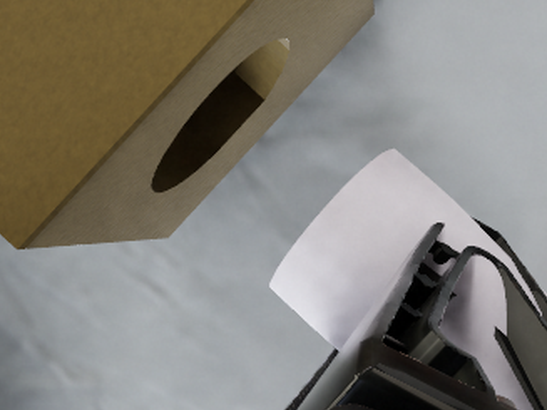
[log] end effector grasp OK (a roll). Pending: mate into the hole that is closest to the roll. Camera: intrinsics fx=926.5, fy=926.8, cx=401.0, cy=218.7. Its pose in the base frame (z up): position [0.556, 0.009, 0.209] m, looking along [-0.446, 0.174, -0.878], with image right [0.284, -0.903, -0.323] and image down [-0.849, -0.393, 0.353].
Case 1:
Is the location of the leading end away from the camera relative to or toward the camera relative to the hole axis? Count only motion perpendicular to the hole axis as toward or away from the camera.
away

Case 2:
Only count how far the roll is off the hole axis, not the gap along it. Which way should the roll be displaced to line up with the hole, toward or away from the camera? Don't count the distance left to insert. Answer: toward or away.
toward

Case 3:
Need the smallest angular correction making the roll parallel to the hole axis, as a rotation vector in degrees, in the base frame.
[4, -2, -3]

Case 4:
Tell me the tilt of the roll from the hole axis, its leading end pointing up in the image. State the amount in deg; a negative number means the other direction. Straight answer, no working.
0

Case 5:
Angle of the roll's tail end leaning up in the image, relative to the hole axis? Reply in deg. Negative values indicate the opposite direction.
0

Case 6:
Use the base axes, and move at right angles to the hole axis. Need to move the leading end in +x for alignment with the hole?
yes

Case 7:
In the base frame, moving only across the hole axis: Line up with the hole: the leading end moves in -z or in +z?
+z

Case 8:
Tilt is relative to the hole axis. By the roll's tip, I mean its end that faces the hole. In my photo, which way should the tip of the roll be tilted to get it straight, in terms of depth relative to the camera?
Toward the camera

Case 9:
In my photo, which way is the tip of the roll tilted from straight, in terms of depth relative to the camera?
Away from the camera

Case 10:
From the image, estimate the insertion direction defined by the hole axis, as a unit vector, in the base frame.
[0.37, 0.93, 0.00]
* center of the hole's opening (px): (221, 117)
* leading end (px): (333, 219)
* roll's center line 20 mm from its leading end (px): (411, 291)
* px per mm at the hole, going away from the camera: 1.2
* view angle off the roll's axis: 82°
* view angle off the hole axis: 78°
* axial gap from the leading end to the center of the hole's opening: 28 mm
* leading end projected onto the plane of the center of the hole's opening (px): (224, 119)
